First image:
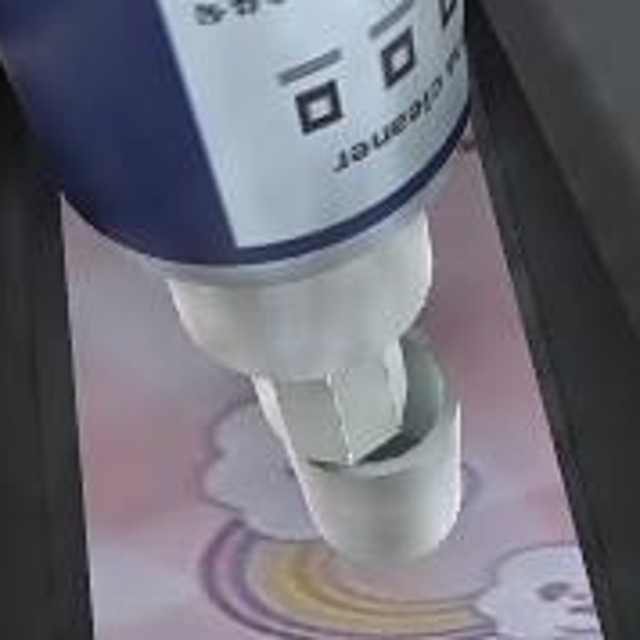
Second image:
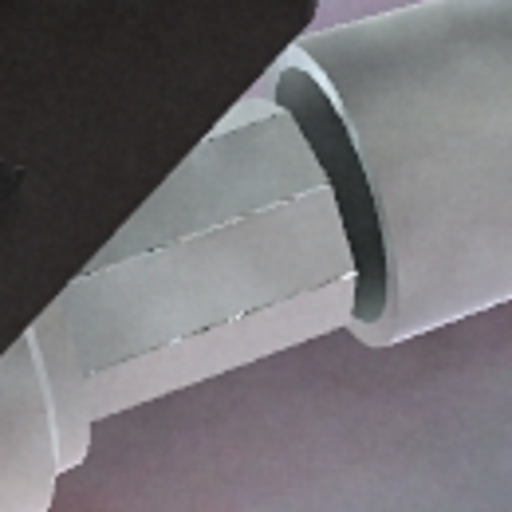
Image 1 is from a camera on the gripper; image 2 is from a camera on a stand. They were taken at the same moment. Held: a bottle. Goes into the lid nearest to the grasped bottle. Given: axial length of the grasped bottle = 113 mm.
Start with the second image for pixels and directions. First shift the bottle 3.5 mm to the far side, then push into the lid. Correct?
No. Swing the bottle's back end 2° toward the top of the picture, pivoting on its leading end. Then make that move, and push it straight in.
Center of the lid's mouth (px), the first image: x=365, y=393
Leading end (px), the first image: x=336, y=401
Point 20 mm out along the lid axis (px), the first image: x=342, y=277
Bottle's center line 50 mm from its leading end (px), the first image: x=236, y=24
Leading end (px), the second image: x=303, y=209
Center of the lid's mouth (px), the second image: x=330, y=195
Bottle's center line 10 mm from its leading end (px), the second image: x=144, y=269
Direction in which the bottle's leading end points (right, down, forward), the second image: [0.91, -0.33, 0.26]
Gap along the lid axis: 2.9 mm
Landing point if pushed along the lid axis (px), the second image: x=349, y=194
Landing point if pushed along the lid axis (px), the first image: x=340, y=416
